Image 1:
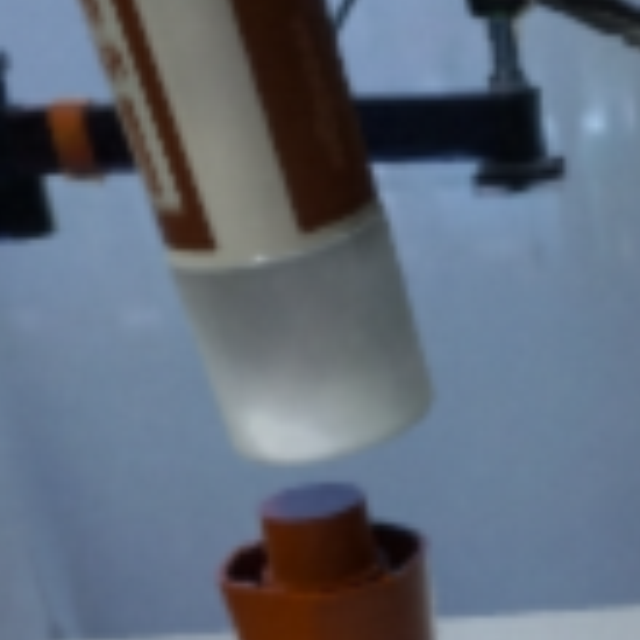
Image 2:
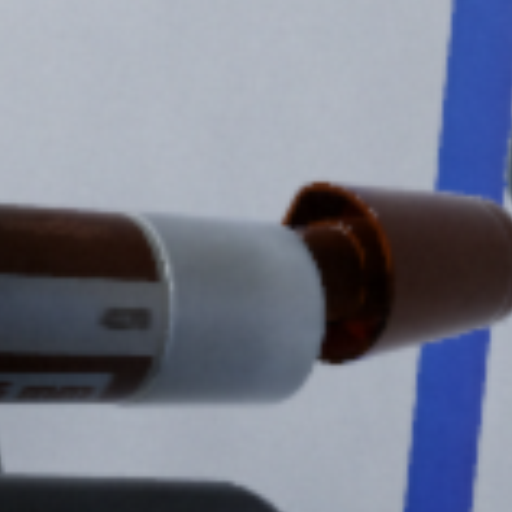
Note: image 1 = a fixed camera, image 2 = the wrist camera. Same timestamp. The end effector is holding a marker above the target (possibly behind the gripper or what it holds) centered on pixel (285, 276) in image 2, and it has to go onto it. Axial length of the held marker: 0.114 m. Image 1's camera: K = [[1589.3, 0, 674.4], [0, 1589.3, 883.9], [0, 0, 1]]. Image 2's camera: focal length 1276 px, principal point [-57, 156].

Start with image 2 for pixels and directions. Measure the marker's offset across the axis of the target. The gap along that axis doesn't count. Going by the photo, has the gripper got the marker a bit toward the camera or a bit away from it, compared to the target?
A bit toward the camera, 2.8 mm.

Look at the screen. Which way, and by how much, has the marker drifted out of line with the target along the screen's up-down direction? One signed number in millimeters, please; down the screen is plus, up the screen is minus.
+3.4 mm

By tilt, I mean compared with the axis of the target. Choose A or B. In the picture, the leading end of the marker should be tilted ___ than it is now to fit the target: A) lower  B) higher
B

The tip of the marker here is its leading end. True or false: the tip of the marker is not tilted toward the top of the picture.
True

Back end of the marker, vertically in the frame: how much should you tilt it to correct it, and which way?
6.0°, down

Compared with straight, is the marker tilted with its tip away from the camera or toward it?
It's tilted with its tip toward the camera.
